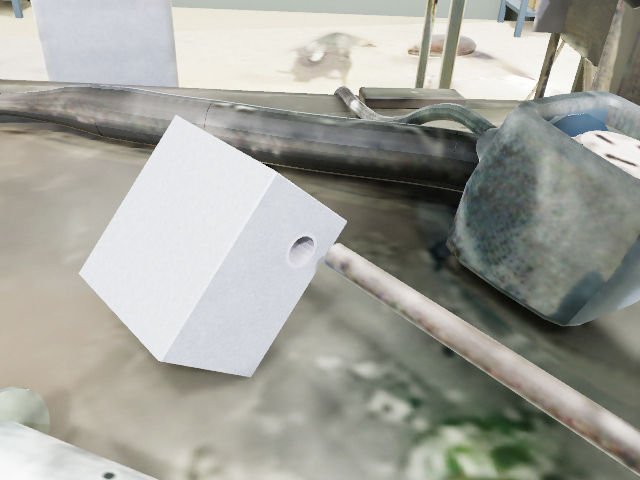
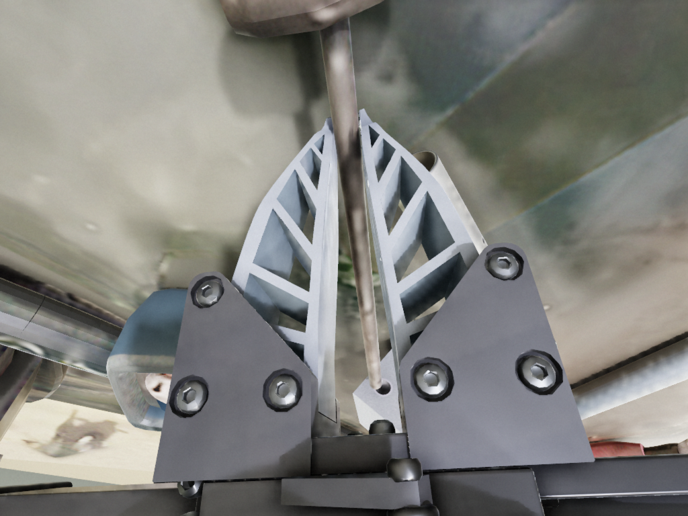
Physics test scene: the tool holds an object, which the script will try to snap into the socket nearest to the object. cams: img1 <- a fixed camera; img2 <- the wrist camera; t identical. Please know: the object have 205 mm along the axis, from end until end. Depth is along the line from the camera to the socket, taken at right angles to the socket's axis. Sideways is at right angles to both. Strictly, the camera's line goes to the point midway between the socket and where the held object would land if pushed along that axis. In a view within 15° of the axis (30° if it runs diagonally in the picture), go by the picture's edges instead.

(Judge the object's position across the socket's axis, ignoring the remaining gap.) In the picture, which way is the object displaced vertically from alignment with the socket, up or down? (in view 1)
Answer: Up

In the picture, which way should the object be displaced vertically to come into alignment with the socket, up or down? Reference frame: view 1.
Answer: Down

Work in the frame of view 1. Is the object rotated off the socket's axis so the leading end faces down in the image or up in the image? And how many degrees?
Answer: 0.1 degrees up
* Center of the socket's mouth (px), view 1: (301, 250)
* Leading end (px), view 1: (332, 253)
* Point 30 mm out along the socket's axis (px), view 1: (380, 303)
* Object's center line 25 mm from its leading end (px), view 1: (402, 298)
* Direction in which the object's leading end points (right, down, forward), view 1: [-0.68, -0.44, 0.59]
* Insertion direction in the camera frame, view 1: [-0.68, -0.43, 0.59]
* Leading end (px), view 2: (375, 384)
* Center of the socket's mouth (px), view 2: (382, 387)
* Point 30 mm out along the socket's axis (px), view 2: (380, 361)
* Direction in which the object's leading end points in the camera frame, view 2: [0.13, 0.71, 0.69]
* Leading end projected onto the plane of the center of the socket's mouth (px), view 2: (376, 390)
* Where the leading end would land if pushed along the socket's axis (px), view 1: (311, 240)

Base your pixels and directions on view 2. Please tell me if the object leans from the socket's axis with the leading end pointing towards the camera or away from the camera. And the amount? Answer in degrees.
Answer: 0.5 degrees towards

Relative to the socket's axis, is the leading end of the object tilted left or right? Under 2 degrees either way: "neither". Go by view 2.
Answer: neither
